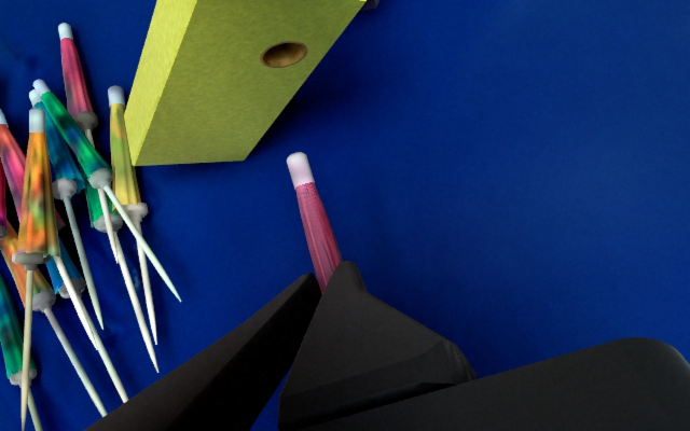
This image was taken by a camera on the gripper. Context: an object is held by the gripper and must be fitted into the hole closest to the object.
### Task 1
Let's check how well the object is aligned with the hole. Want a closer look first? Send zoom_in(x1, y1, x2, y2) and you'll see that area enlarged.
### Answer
zoom_in(160, 0, 420, 260)
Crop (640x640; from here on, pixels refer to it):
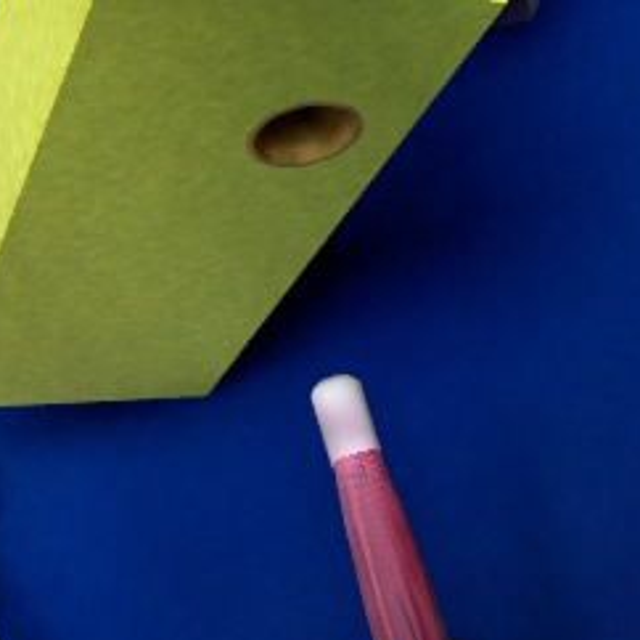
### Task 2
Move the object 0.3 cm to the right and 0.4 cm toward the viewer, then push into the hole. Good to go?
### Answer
No. Tilt the object's rear end 3 degrees to the left and 5 degrees toward the viewer, pivoting on its leading end. Then make that move, and slide it straight in.
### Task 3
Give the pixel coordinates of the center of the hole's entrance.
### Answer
(305, 135)
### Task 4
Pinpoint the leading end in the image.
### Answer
(332, 379)
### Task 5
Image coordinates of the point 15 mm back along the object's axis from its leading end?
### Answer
(375, 522)
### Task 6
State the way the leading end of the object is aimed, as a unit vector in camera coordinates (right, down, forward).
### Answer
[-0.29, -0.95, 0.14]
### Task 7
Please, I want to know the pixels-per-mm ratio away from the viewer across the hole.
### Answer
5.2
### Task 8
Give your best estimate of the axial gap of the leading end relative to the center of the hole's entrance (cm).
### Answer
2.4
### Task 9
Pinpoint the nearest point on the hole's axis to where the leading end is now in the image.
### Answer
(359, 356)
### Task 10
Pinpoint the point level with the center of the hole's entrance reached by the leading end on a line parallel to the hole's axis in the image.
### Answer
(281, 163)
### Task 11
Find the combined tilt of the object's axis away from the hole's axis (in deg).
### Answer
6
